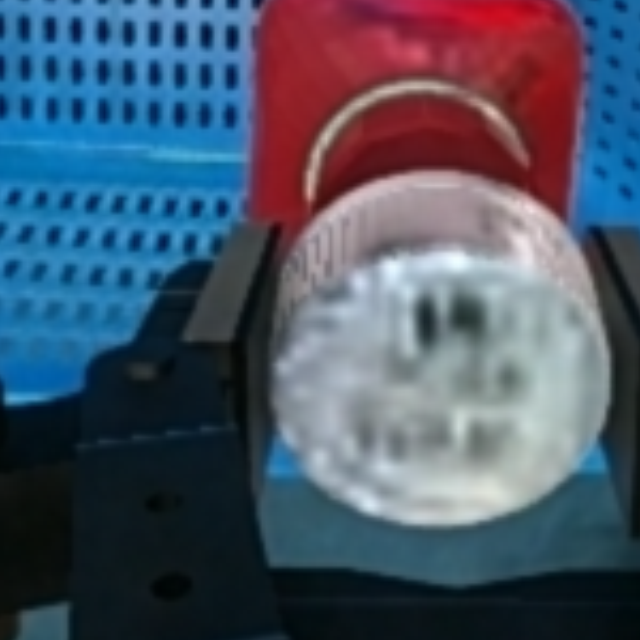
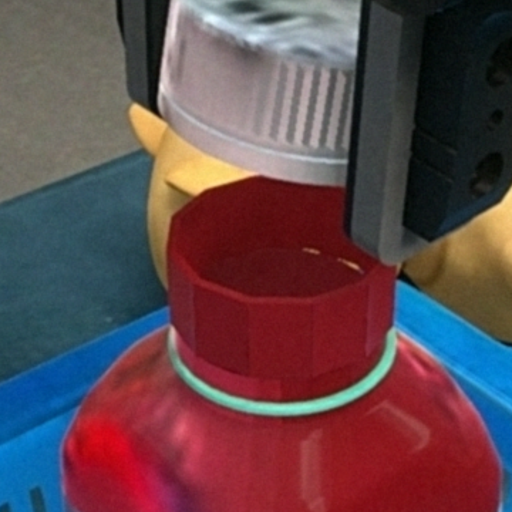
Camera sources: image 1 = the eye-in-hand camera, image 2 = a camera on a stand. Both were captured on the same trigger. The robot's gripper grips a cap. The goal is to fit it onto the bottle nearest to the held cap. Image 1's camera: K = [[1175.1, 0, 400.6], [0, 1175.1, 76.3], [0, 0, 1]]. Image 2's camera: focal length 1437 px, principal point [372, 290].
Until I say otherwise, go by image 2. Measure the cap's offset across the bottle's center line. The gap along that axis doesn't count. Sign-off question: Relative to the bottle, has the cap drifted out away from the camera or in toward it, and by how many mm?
Out away from the camera, 2 mm
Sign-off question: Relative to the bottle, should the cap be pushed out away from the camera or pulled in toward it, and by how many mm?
In toward the camera, 2 mm
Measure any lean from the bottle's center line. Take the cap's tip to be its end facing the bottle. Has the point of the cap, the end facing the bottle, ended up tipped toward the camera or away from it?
Toward the camera
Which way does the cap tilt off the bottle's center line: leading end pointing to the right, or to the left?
left
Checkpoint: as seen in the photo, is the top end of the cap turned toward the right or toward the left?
right
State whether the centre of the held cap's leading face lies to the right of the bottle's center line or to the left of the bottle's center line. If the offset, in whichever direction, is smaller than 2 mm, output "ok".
right
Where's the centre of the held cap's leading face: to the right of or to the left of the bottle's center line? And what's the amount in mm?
right, 3 mm
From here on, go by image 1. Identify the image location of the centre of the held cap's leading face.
[434, 313]
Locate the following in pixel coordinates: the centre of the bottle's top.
[426, 234]
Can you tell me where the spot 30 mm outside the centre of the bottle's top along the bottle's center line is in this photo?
[442, 328]
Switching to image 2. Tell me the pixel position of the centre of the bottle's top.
[282, 235]
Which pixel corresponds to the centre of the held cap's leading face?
[301, 117]
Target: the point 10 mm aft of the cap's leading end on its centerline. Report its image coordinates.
[312, 50]
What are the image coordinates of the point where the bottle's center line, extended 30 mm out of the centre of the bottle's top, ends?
[283, 49]
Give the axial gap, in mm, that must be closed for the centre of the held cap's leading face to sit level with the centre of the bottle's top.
18 mm
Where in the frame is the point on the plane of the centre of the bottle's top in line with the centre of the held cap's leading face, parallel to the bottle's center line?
[300, 226]
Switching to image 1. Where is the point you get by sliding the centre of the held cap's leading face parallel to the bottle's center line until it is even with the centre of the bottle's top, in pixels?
[426, 258]
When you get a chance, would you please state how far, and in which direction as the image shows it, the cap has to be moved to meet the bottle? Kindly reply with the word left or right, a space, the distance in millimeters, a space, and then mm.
right 1 mm
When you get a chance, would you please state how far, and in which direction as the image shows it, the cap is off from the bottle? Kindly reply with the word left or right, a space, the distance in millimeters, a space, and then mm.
left 1 mm
